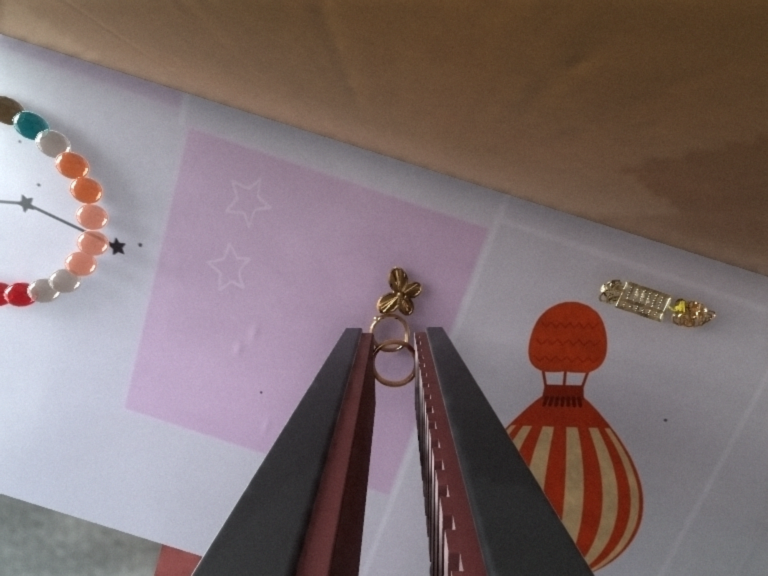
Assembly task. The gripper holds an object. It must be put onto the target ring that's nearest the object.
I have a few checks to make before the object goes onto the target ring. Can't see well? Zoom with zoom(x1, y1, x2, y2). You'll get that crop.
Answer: zoom(320, 270, 450, 400)
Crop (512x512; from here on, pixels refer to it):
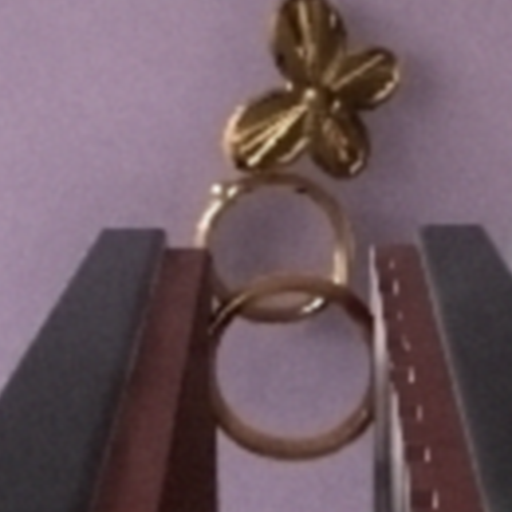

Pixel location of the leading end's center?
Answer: (298, 358)

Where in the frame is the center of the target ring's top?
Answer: (269, 249)

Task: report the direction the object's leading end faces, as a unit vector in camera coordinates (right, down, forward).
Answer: [0.03, -0.15, 0.99]

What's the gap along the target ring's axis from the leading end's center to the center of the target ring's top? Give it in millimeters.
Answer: 19.0 mm

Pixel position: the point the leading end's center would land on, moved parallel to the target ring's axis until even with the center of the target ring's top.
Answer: (298, 274)

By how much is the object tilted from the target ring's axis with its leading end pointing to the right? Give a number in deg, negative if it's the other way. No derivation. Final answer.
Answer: 0

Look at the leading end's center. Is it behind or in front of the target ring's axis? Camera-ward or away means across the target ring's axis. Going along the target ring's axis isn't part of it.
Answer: behind

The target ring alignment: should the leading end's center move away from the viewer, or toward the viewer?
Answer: toward
